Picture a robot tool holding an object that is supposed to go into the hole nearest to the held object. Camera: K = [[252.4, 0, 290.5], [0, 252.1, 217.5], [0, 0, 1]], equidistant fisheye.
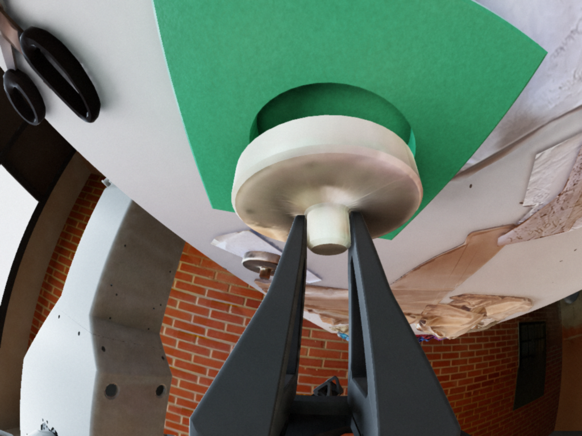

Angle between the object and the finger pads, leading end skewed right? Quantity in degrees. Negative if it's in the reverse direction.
-1
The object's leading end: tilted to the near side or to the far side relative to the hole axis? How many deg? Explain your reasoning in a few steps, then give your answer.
If it were straight, the object would be seen about 53° from end-on
It's seen about 55° from end-on
Its tail end leans 55 - 53 = 2° to the far side, so its leading end points to the near side
Answer: 2° to the near side
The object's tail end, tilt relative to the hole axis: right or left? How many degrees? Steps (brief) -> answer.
Leading end at (326,182)
20 mm back along its center line: (328,229)
If it were straight, that would be at (321,228)
The difference has a component of 7.0 px right
At about 2.88 px/mm, that's 7.0 / 2.88 = 2.4 mm
Its tail end leans asin(2.4 / 20) = 7° that way, so its leading end points left
Answer: 7° right
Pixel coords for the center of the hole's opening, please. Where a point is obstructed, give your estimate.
(331,155)
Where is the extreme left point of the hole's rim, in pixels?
(250,149)
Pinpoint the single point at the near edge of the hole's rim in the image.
(337,82)
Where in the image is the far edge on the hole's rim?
(327,200)
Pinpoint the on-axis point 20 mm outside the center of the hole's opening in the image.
(328,194)
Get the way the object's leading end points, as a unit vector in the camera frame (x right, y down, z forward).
[0.03, -0.89, 0.45]
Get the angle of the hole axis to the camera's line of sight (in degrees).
47
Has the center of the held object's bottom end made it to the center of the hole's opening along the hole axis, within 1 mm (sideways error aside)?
no
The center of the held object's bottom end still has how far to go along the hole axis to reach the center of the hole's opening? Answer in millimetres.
14.6 mm
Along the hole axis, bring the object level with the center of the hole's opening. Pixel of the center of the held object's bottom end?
(329,154)
